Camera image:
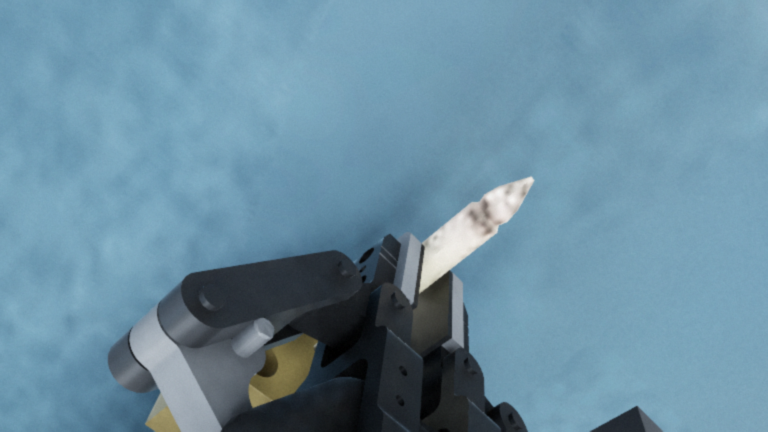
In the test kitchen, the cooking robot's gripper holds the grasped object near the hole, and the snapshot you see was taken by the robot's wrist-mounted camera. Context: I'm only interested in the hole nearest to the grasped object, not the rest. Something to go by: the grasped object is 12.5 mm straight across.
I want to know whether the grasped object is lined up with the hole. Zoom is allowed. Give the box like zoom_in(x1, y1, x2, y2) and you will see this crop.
zoom_in(220, 312, 340, 432)
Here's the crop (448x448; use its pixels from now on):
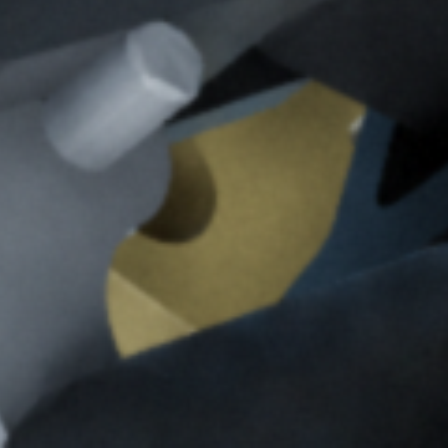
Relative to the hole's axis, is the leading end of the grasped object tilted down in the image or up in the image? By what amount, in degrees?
Down, 2°
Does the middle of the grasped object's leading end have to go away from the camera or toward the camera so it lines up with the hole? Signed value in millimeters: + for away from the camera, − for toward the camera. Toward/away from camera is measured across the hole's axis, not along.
-0.1
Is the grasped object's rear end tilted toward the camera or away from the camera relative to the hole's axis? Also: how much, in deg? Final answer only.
Away, 11°
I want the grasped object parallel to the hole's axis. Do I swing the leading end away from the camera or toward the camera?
Away
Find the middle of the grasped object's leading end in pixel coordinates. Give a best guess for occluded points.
(367, 143)
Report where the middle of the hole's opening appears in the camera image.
(160, 181)
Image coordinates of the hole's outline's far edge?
(201, 153)
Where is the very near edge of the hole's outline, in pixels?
(118, 211)
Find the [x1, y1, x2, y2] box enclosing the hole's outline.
[104, 121, 216, 244]
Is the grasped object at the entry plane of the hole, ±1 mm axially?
No
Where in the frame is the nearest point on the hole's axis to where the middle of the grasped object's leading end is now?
(311, 66)
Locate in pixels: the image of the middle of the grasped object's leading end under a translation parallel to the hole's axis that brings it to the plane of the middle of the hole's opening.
(213, 255)
